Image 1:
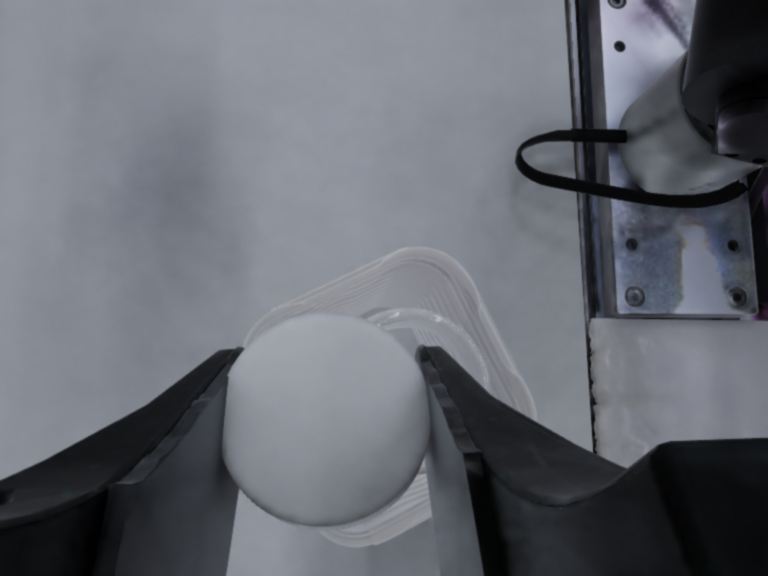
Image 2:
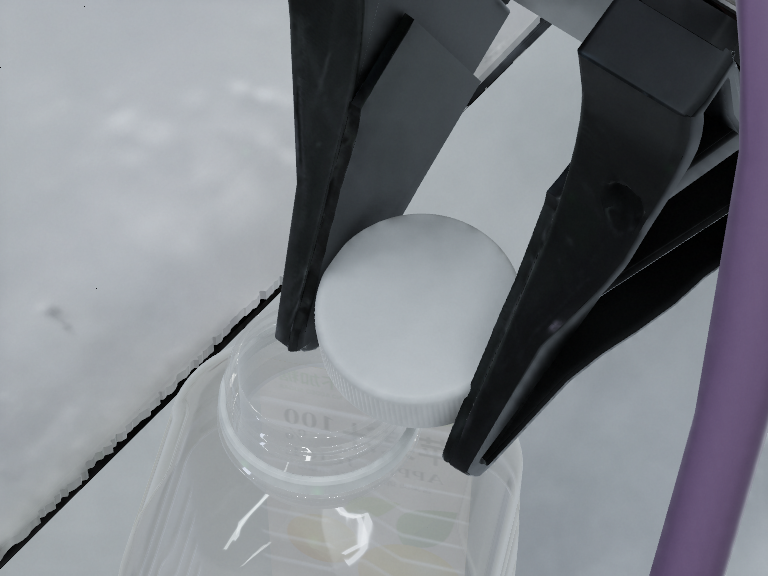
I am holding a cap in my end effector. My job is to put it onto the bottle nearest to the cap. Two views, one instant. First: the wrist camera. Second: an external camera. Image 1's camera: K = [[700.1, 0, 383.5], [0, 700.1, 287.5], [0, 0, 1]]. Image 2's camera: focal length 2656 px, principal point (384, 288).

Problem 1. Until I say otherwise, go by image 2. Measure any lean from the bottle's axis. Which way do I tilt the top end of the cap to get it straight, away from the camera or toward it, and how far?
Away from the camera, 12 degrees
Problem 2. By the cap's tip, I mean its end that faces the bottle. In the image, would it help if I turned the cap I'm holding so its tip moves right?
No
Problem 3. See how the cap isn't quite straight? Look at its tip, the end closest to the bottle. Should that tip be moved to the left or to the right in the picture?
Left
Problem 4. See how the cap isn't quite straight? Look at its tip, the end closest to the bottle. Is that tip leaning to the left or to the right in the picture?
Right
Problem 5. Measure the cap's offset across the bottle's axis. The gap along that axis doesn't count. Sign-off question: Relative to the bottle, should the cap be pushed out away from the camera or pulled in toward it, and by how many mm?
Out away from the camera, 7.3 mm
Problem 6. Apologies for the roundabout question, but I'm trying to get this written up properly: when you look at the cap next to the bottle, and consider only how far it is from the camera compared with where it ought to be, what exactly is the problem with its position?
It's too close to the camera
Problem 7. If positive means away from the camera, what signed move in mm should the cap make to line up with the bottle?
+7.3 mm
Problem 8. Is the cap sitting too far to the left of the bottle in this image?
No
